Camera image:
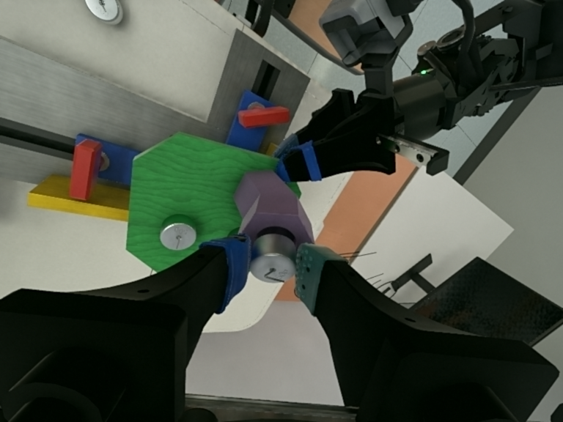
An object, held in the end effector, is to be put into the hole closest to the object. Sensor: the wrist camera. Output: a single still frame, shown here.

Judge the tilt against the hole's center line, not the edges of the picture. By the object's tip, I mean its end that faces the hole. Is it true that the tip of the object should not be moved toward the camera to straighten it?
Yes
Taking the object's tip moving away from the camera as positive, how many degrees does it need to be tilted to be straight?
9.9°
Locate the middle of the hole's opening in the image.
[275, 244]
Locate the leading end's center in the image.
[274, 248]
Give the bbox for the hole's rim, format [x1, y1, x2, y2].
[253, 226, 296, 260]
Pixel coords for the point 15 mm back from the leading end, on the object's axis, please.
[272, 270]
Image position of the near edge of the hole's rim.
[276, 226]
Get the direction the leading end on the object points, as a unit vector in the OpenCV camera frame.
[0.03, -0.62, 0.78]
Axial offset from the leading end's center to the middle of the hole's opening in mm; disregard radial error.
4.6 mm
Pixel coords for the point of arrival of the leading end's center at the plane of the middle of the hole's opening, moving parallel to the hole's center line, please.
[274, 243]
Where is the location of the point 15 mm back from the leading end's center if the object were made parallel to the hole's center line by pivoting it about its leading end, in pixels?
[272, 267]
